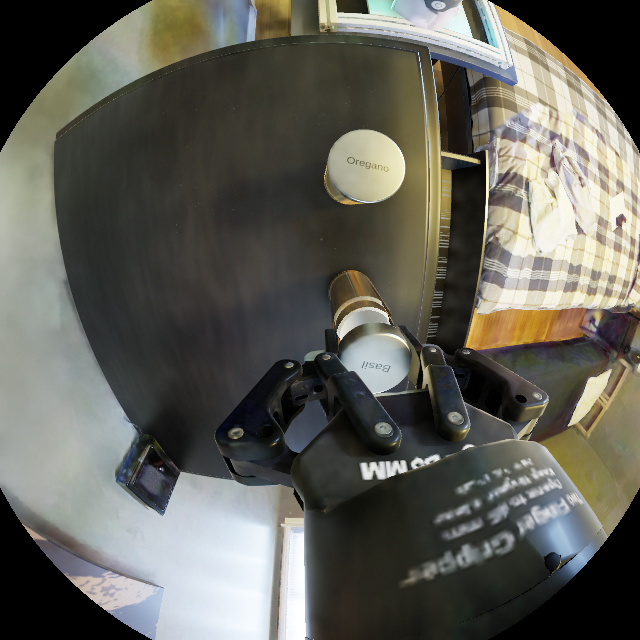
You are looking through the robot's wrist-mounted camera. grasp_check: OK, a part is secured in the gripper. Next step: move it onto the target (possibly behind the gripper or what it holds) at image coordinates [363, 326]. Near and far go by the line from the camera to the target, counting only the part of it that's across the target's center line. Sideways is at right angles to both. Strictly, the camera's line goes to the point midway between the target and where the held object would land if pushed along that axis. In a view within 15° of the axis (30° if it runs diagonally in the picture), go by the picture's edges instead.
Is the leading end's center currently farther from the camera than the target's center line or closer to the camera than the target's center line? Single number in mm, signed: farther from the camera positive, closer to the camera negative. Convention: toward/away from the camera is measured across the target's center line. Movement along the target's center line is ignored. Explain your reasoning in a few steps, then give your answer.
Leading end at (371, 353), target at (363, 326)
Gap along the axis ≈ 28.9 mm
Pushed straight on, it lands at (364, 331)
Its miss has a component of 4.8 px farther from the camera
Scale that way ≈ 1.22 px/mm
Offset = 4.8 / 1.22 = 3.9 mm
Answer: 3.9

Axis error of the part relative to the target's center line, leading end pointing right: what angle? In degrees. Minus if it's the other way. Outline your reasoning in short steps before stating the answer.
Leading end at (371, 353)
10 mm back along its center line: (374, 362)
If it were straight, that would be at (374, 362)
The difference has a component of 0.1 px left
At about 1.71 px/mm, that's 0.1 / 1.71 = 0.1 mm
Its back end leans asin(0.1 / 10) = 1° that way, so its leading end points right
Answer: 1
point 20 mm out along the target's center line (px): (368, 340)
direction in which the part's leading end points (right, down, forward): [-0.01, -0.45, 0.89]
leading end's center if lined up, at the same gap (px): (370, 347)
